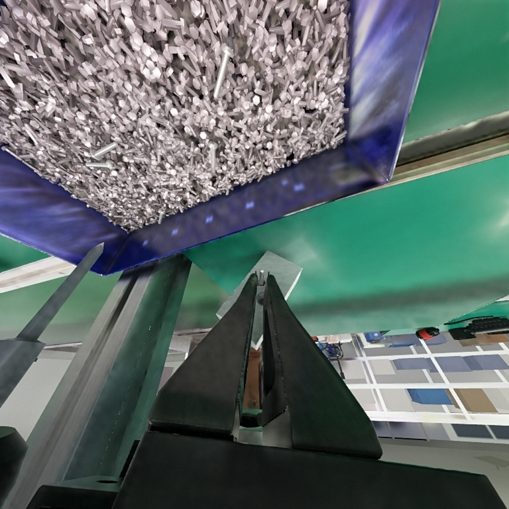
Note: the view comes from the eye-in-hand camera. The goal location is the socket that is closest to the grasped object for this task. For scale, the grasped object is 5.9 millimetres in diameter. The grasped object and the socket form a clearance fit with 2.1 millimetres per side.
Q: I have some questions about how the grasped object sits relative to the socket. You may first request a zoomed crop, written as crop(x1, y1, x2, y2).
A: crop(210, 230, 310, 330)
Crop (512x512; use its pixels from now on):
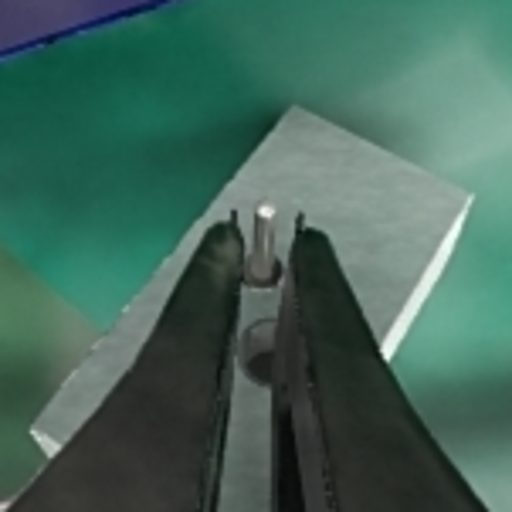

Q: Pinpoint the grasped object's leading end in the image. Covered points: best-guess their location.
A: (261, 277)

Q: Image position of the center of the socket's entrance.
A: (273, 351)

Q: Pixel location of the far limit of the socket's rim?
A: (274, 321)

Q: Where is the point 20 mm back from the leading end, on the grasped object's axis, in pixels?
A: (266, 201)

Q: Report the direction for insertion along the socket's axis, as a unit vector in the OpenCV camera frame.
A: [0.02, 0.61, 0.79]

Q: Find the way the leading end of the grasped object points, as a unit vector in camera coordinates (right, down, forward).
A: [0.01, 0.60, 0.80]

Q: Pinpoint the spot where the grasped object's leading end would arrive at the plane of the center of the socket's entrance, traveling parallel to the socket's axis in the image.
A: (259, 339)

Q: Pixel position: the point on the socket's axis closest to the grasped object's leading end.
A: (277, 290)

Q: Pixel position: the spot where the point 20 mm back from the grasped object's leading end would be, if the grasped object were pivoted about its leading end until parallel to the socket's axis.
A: (263, 200)

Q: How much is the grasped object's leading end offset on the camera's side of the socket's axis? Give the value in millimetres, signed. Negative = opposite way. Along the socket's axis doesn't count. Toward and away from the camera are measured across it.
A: -1.9
